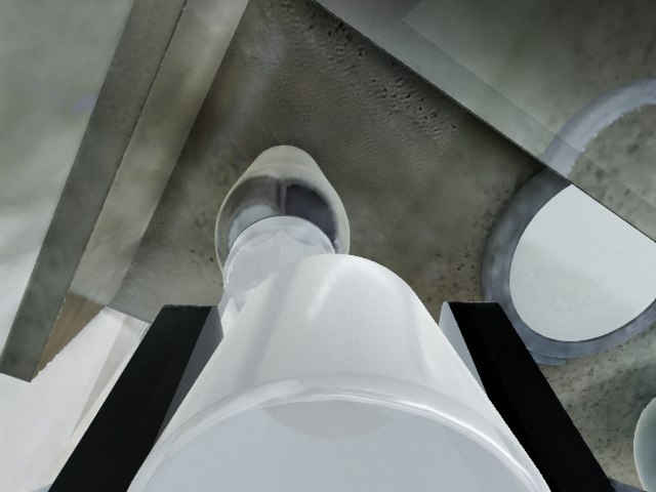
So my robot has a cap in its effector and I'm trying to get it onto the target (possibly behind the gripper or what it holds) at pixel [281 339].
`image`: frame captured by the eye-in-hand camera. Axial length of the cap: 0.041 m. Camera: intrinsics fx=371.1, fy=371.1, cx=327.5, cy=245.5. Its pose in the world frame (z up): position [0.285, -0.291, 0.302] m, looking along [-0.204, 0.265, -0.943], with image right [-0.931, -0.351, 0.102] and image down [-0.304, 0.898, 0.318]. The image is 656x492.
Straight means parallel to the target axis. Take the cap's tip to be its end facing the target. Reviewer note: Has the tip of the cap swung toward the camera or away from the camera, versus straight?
The tip has swung 10° away from the camera.
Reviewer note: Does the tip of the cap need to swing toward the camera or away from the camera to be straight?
The tip needs to swing 10° toward the camera.
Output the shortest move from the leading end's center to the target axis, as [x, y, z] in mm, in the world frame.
[7.8, 6.0, 0.0]
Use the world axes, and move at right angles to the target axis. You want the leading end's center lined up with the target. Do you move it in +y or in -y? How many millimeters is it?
+y, 6 mm
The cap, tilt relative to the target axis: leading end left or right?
Right
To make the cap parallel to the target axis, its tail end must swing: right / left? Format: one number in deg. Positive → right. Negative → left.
6
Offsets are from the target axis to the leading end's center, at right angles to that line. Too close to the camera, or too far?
Too close.
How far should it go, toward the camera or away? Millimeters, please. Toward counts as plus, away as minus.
-2 mm
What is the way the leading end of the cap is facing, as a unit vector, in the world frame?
[-0.17, 0.12, -0.98]
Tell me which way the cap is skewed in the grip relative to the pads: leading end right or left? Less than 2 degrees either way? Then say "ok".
ok
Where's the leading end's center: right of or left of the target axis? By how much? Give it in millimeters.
Right, 10 mm
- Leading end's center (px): [333, 352]
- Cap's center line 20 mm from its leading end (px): [334, 422]
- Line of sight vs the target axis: 33 degrees
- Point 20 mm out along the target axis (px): [280, 412]
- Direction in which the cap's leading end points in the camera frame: [0.01, -0.15, 0.99]
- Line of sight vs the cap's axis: 25 degrees
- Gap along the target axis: 10 mm
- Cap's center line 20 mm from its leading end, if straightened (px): [351, 445]
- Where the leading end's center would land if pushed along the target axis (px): [327, 324]
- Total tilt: 12 degrees
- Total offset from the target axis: 10 mm
